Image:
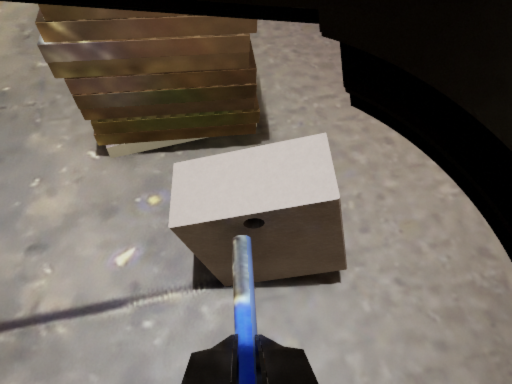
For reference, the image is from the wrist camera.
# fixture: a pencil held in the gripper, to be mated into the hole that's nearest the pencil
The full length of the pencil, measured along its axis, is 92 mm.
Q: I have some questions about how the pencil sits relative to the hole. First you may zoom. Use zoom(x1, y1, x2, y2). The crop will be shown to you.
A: zoom(190, 180, 300, 290)
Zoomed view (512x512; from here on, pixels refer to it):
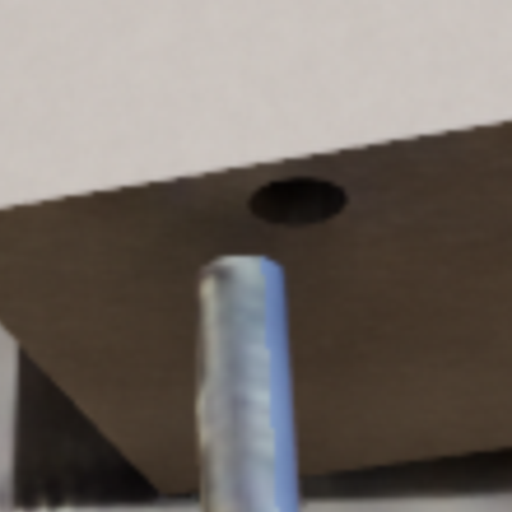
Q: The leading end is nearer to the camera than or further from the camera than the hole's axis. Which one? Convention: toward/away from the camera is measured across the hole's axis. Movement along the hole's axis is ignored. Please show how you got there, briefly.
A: Leading end at (239, 278), hole at (297, 202)
Gap along the axis ≈ 5.2 mm
Pushed straight in, it lands at (237, 229)
Its miss has a component of 23.5 px further from the camera
Scale that way ≈ 5.15 px/mm
Offset = 23.5 / 5.15 = 4.6 mm
Answer: Further
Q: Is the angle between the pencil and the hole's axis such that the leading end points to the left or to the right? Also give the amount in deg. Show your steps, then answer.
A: Leading end at (239, 278)
10 mm back along its center line: (244, 377)
If it were straight, that would be at (243, 380)
The difference has a component of 1.3 px to the right
At about 11.28 px/mm, that's 1.3 / 11.28 = 0.1 mm
Its tail end leans asin(0.1 / 10) = 1° that way, so its leading end points to the left
Answer: Left, 1°
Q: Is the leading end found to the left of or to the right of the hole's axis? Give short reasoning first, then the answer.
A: Leading end at (239, 278), hole at (297, 202)
Gap along the axis ≈ 5.2 mm
Pushed straight in, it lands at (237, 229)
Its miss has a component of 61.5 px to the left
Scale that way ≈ 10.8 px/mm
Offset = 61.5 / 10.8 = 5.7 mm
Answer: Left
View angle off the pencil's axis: 60°
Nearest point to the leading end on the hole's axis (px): (300, 252)
